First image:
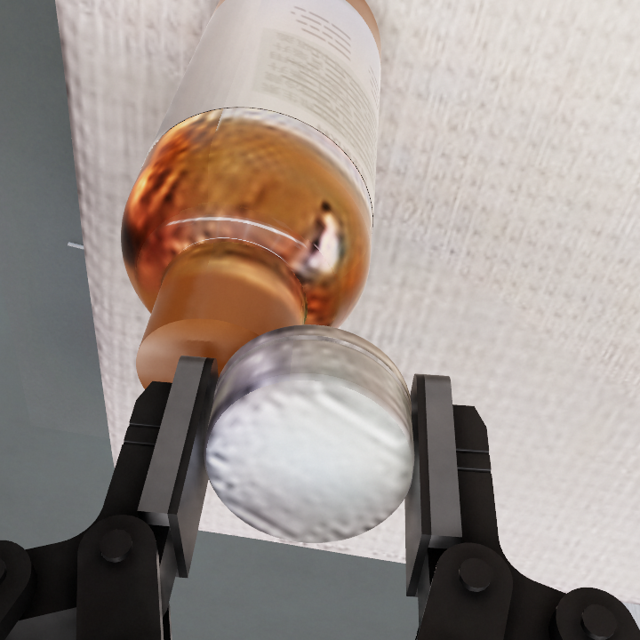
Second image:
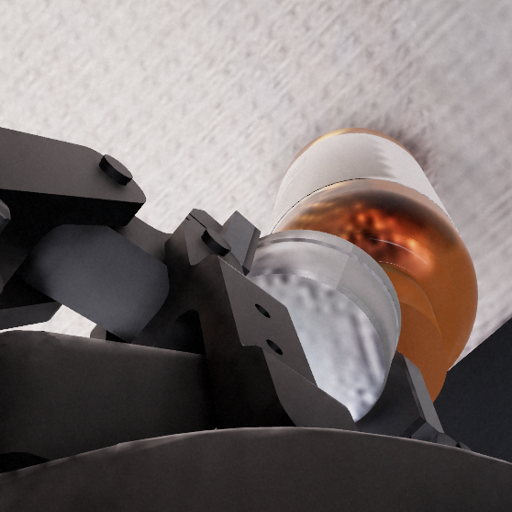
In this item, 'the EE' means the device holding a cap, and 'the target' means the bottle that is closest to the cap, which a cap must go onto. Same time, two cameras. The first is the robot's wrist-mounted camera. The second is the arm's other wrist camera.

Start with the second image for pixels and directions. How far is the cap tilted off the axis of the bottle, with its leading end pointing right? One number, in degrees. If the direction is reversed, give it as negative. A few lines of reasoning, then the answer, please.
Leading end at [307, 315]
10 mm back along its center line: [298, 339]
If it were straight, that would be at [307, 333]
The difference has a component of 9.7 px left
At about 4.83 px/mm, that's 9.7 / 4.83 = 2.0 mm
Its tail end leans asin(2.0 / 10) = 12° that way, so its leading end points right
Final answer: 12
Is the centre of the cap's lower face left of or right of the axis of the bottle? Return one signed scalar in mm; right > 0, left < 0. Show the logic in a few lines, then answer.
Leading end at [307, 315], bottle at [373, 367]
Gap along the axis ≈ 5.1 mm
Pushed straight on, it lands at [307, 307]
Its miss has a component of 59.0 px left
Scale that way ≈ 4.4 px/mm
Offset = 59.0 / 4.4 = 13.4 mm
Final answer: -13.4
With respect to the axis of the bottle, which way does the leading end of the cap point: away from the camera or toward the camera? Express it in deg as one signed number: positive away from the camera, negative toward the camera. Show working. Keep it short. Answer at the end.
Leading end at [307, 315]
10 mm back along its center line: [298, 339]
If it were straight, that would be at [307, 333]
The difference has a component of 5.6 px away from the camera
At about 4.47 px/mm, that's 5.6 / 4.47 = 1.3 mm
Its tail end leans asin(1.3 / 10) = 7° that way, so its leading end points toward the camera
Final answer: -7
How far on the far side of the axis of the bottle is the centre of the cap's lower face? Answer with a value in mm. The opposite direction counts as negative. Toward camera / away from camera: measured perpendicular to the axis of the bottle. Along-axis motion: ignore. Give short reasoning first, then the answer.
The second image: leading end at [307, 315], bottle at [373, 367]
The first image: leading end at [312, 409], bottle at [215, 378]
Let g be the gap along the axis, d the offset away from the second image's camera, and s the offset to the right in the second image
s ≈ -13.4 mm
In the second image it looks -13.8 mm out along the axis: 0.43 g + 0.9 d + 0.08 s = -13.8
In the first image it looks 1.0 mm out along the axis: 0.75 g - 0.31 d + 0.59 s = 1.0
Solving: g = 5.0 mm, d = -16.5 mm
Final answer: -16.5
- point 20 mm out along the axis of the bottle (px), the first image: [193, 452]
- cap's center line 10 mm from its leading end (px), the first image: [308, 439]
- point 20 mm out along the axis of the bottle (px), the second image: [381, 408]
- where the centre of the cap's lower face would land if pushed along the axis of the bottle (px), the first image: [315, 391]
